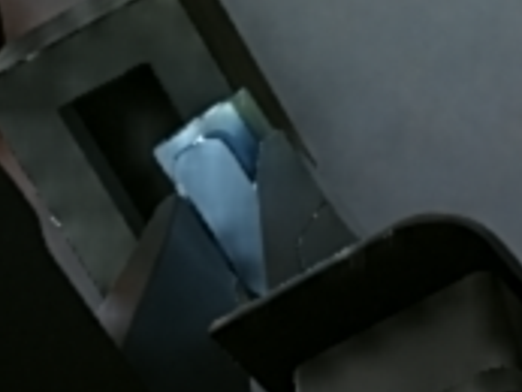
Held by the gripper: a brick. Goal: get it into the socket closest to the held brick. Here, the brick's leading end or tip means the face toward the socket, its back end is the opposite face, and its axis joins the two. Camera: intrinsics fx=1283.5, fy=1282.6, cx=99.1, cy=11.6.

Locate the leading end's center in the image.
(259, 191)

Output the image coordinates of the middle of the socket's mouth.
(151, 168)

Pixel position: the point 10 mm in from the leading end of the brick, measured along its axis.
(244, 209)

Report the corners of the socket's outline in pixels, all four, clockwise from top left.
(55, 109), (147, 60), (247, 227), (155, 270)

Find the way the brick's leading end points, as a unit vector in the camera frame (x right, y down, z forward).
[0.35, -0.15, 0.92]

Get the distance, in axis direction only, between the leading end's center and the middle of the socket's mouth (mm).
4.2

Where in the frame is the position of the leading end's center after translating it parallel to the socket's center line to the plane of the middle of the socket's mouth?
(260, 181)

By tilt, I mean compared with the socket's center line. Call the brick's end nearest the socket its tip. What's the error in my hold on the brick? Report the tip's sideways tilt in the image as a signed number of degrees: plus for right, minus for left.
12°

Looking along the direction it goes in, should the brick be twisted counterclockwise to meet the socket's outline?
No.

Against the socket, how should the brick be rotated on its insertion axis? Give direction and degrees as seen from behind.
Clockwise 6°

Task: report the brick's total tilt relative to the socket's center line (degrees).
13

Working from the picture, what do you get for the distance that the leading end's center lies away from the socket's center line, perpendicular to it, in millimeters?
18.6
